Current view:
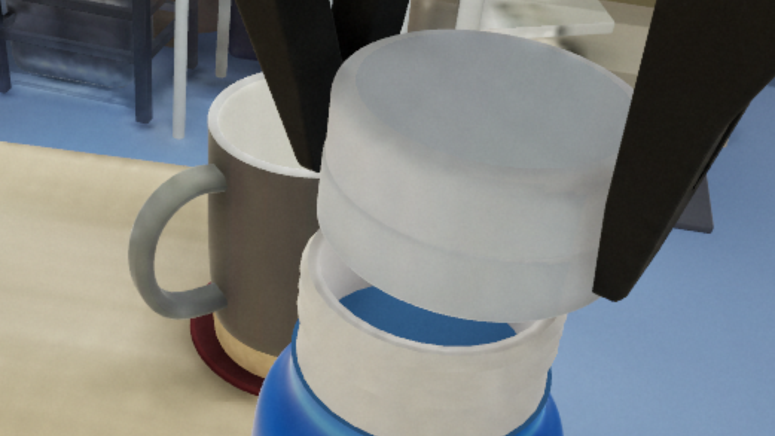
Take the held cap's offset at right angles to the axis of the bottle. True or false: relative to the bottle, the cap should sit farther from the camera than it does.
False

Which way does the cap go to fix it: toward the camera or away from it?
Toward the camera, 7.1 mm.

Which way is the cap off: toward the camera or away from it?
Away from the camera, 7.1 mm.

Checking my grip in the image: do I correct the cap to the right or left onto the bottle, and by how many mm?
Left, 3.3 mm

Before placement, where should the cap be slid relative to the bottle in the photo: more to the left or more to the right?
It should be slid more to the left.

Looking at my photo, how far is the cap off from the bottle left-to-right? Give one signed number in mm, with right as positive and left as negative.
+3.3 mm
